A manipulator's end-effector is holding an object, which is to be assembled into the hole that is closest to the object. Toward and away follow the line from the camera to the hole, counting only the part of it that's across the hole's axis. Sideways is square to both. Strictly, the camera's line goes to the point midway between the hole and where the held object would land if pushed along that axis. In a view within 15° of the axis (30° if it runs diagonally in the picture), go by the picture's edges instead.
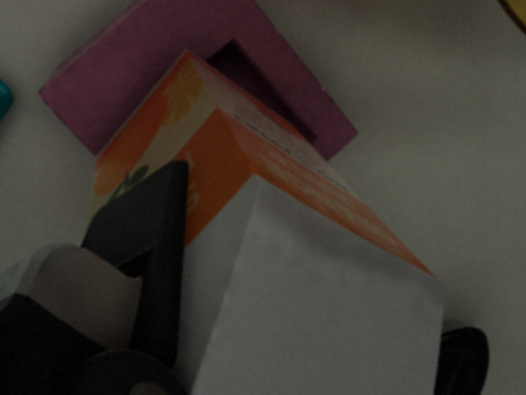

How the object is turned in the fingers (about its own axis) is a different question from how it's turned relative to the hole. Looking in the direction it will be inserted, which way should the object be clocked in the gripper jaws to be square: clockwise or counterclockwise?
Clockwise

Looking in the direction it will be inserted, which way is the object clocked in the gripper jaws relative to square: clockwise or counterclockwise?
Counterclockwise

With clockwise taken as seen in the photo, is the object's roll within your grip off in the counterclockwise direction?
Yes

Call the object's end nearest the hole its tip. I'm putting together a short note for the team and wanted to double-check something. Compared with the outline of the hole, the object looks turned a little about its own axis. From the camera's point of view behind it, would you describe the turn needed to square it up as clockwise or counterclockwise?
Clockwise

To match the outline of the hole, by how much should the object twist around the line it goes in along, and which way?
Clockwise, 12.0°.

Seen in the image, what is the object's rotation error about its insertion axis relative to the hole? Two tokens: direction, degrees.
anticlockwise 12.0

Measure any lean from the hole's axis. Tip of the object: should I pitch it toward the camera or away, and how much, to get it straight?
Away, 1.6°

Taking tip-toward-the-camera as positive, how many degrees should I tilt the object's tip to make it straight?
-1.6 degrees

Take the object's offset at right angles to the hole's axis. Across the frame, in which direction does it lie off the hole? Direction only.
left

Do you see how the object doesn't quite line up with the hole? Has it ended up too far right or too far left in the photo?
It's ended up too far left.
